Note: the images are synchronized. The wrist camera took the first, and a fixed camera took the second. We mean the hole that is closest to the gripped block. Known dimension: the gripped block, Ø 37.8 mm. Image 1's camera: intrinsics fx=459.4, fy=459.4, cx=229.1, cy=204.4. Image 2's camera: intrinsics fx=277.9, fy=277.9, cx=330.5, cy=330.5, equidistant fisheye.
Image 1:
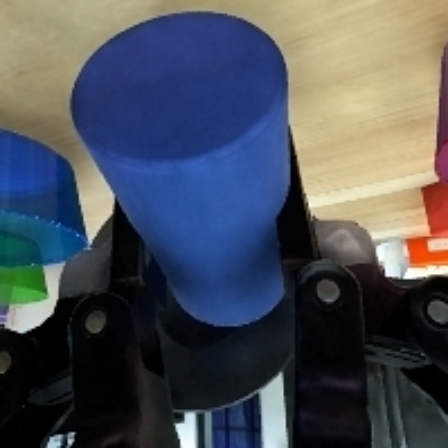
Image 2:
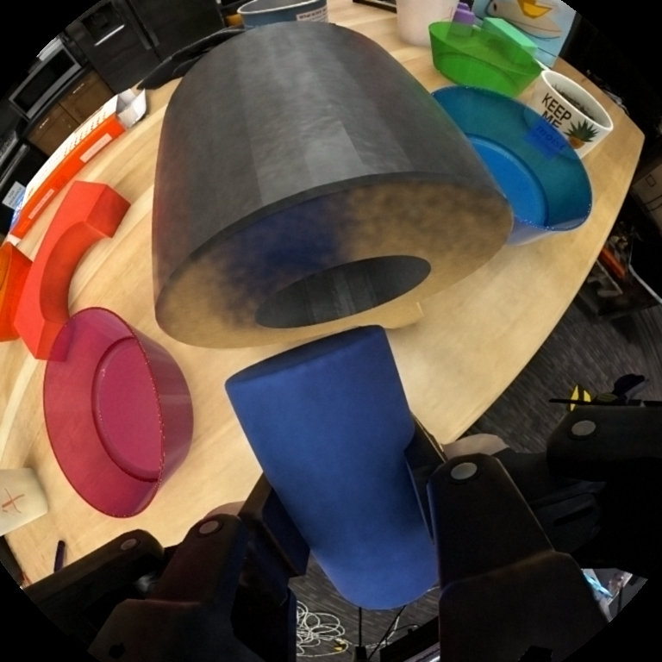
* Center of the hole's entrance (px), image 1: [193, 284]
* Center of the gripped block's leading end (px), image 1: [230, 267]
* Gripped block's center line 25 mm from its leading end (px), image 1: [218, 227]
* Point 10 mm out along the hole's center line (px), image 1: [189, 278]
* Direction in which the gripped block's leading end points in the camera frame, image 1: [0.12, 0.54, 0.84]
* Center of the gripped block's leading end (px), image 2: [301, 350]
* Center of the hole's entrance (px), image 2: [345, 299]
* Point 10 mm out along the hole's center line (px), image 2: [358, 343]
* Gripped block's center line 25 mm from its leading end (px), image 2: [338, 446]
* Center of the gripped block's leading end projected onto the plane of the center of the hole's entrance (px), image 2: [293, 318]
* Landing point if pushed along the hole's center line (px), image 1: [231, 272]

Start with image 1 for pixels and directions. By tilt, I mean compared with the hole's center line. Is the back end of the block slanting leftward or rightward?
It slants leftward.

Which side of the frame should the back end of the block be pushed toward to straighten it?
Right

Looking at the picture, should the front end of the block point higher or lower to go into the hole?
higher

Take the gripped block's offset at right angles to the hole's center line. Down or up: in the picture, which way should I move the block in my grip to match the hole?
down

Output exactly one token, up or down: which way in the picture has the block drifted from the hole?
up

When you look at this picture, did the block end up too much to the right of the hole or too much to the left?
right

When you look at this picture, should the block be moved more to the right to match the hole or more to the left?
left
